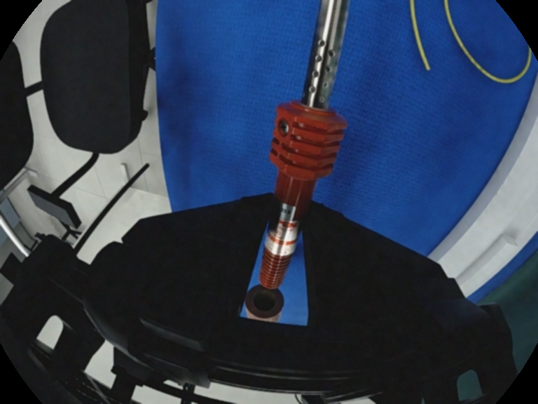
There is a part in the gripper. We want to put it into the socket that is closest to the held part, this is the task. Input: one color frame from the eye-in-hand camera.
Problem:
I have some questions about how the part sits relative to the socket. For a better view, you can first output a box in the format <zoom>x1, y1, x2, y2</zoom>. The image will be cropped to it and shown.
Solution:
<zoom>180, 190, 310, 320</zoom>
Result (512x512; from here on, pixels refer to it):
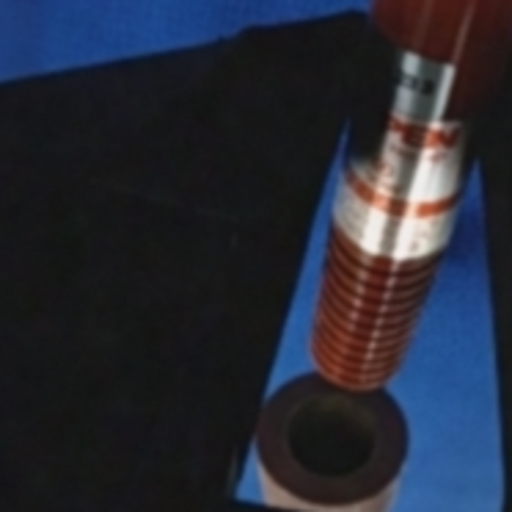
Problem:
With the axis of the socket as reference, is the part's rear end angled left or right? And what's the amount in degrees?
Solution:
5° right
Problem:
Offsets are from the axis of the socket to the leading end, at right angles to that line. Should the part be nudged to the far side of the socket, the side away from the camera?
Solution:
No
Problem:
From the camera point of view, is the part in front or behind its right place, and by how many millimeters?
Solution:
Behind, 3 mm
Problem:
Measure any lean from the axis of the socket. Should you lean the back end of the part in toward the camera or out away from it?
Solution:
toward
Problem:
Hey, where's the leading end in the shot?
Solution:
(356, 349)
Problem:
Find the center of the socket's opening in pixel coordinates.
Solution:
(331, 435)
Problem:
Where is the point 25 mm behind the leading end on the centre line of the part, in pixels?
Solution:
(379, 267)
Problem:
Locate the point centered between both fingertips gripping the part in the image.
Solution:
(430, 32)
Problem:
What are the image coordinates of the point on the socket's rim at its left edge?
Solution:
(287, 431)
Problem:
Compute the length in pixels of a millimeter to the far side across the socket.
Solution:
4.3
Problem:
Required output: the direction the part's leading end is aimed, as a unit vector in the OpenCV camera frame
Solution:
[-0.13, 0.77, 0.62]
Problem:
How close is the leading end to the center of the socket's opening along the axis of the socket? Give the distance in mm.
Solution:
34 mm
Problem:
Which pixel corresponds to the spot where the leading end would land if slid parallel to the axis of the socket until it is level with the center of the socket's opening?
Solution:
(349, 424)
